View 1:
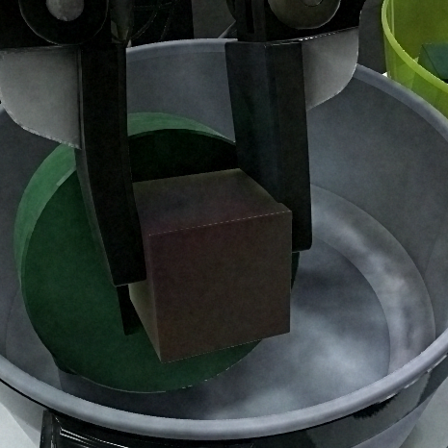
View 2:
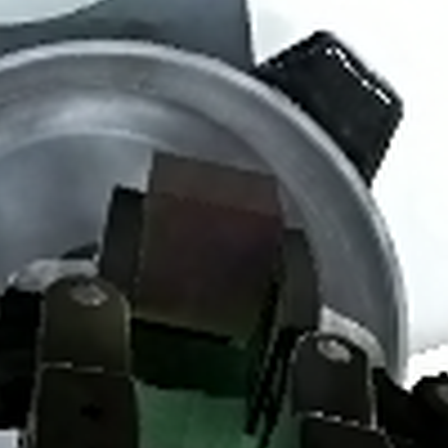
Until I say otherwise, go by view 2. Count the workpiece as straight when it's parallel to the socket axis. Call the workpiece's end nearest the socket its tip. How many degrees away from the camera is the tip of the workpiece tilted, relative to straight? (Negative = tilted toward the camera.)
-3°
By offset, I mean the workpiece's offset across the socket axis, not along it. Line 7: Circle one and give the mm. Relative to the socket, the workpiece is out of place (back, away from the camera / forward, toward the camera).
Forward, toward the camera, 11.7 mm
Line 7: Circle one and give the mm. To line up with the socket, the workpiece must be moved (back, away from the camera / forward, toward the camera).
Back, away from the camera, 11.7 mm
